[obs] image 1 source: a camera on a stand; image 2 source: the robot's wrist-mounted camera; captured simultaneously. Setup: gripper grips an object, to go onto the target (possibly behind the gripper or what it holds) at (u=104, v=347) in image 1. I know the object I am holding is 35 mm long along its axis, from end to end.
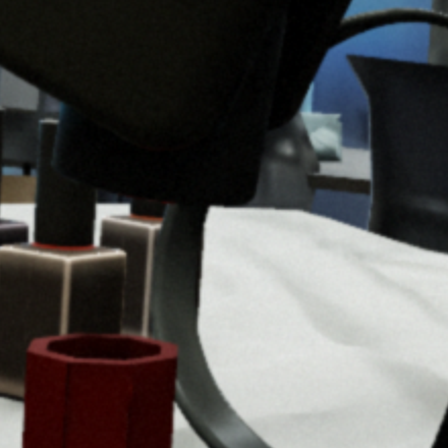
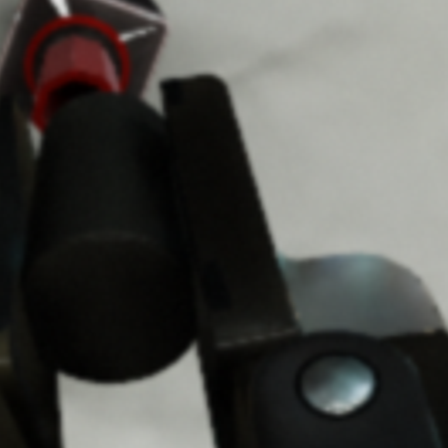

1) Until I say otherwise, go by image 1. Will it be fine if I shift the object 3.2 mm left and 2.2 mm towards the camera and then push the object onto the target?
No. Swing the object's rear end 5 degrees left and 6 degrees away from the camera, pivoting on its leading end. Then make that move, and slide it straight on.
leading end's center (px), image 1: [154, 182]
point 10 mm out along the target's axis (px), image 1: [111, 228]
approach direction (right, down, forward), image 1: [-0.09, 0.99, 0.09]
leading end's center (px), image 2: [107, 154]
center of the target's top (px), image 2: [77, 113]
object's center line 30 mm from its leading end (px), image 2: [109, 285]
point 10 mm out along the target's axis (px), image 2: [78, 133]
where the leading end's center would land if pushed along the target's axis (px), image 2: [102, 125]
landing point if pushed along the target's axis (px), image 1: [143, 343]
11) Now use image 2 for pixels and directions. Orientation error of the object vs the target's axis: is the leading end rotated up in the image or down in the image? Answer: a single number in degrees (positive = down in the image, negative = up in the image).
-7
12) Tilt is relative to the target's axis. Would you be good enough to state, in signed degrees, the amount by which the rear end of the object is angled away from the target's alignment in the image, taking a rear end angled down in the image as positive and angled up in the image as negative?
+7°
